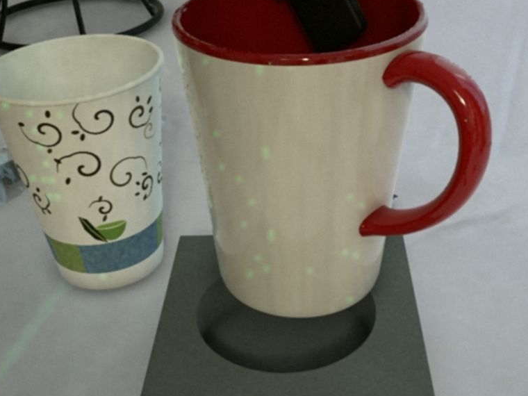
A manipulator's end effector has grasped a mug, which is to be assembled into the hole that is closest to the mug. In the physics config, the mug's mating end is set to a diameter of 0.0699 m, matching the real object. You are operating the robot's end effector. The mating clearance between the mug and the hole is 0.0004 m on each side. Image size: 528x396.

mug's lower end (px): (299, 267)
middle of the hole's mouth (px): (285, 309)
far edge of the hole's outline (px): (283, 257)
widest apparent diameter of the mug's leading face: 156 px
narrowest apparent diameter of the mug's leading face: 94 px
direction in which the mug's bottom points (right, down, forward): [0.04, 0.82, 0.57]
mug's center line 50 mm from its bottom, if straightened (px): (295, 162)
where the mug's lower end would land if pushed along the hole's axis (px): (299, 270)

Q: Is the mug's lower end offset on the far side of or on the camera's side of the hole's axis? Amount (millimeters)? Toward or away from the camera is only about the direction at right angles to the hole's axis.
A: far side, 25.4 mm

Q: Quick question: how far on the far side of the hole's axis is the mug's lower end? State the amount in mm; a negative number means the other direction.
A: 25.4

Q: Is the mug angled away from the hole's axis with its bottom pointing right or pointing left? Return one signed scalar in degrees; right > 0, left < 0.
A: -1
